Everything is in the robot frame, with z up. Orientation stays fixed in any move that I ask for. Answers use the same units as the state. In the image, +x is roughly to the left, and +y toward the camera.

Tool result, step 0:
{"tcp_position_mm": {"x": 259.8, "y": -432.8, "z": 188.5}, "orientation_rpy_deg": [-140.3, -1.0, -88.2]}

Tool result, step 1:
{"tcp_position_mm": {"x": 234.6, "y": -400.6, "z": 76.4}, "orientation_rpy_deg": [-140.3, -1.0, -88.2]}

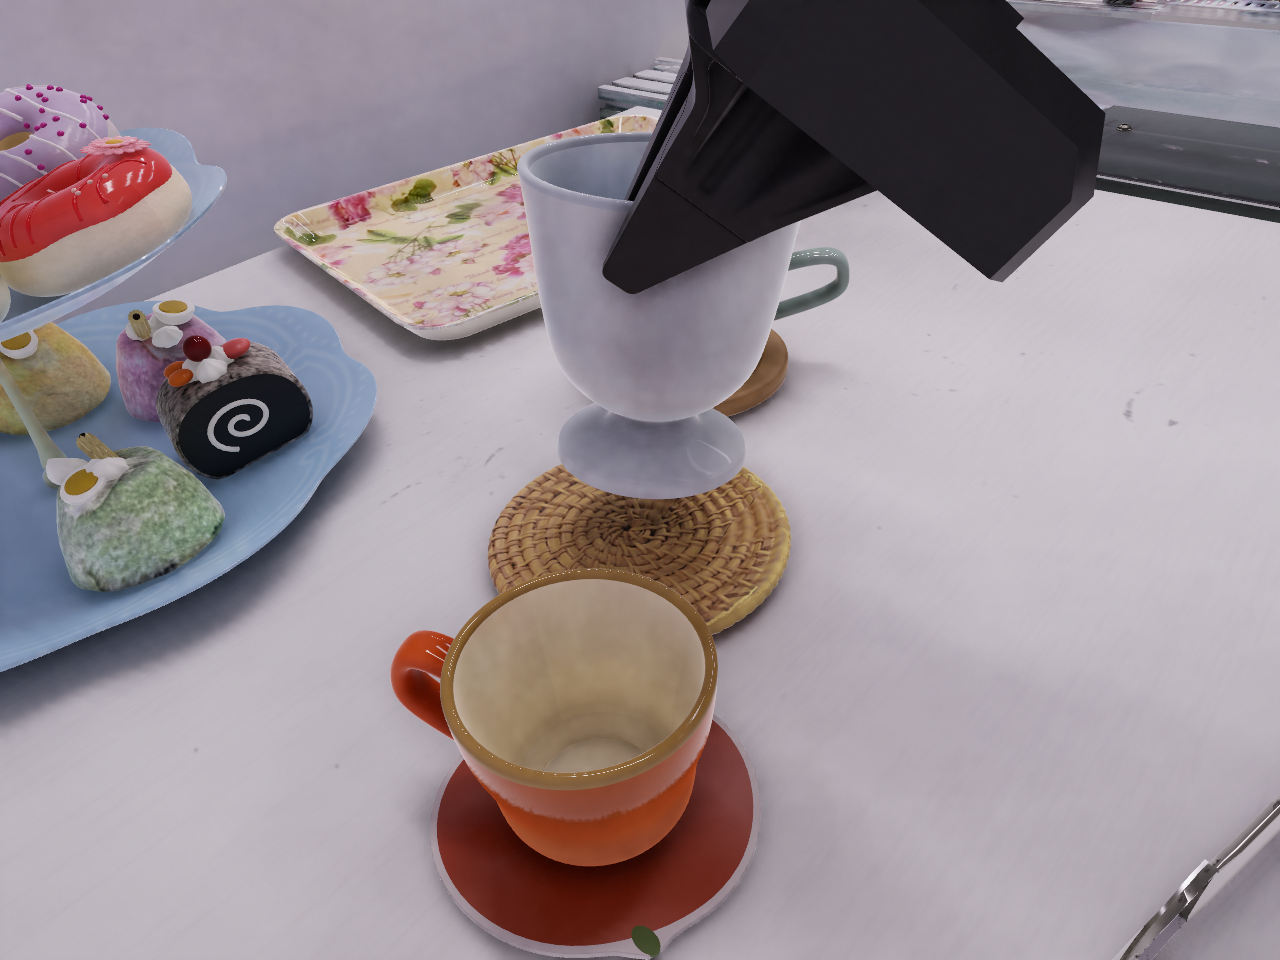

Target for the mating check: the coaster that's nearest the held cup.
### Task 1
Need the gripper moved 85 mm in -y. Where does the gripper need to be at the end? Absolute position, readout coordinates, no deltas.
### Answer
{"x": 234.6, "y": -485.6, "z": 76.4}
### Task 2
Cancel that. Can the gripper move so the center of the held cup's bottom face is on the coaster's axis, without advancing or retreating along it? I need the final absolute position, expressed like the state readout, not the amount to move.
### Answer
{"x": 241.1, "y": -394.0, "z": 76.4}
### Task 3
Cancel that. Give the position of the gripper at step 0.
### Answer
{"x": 259.8, "y": -432.8, "z": 188.5}
